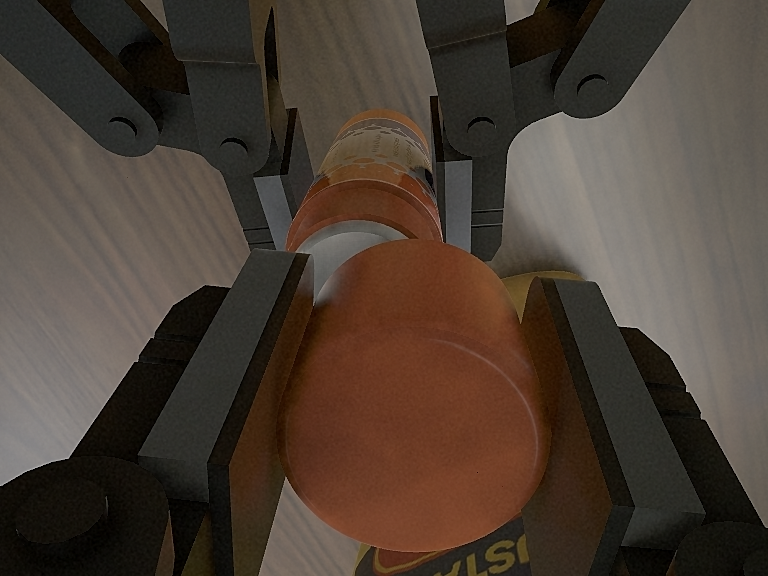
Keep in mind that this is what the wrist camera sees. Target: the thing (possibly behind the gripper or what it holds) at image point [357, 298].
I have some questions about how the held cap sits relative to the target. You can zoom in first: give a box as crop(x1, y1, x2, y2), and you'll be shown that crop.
crop(160, 80, 620, 540)
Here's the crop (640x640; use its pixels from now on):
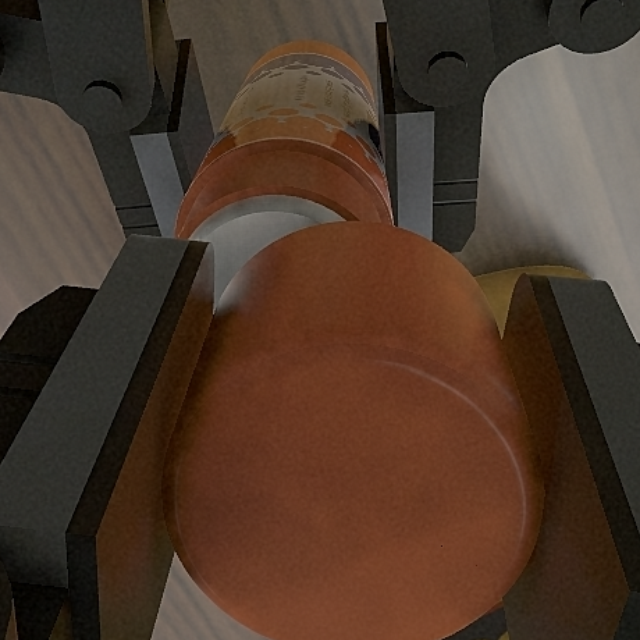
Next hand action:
Move the held cap 8.3 mm left. Then slide it straight on.
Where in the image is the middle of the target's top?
(274, 303)
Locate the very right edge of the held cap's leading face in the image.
(497, 372)
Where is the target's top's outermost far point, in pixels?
(267, 395)
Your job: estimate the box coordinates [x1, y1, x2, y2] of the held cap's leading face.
[208, 219, 499, 481]
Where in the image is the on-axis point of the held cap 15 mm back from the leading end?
(351, 442)
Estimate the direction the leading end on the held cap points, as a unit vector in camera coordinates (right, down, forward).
[0.05, -0.38, 0.93]
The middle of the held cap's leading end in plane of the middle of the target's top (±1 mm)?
No
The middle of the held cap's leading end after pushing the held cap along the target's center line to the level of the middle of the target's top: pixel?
(352, 303)
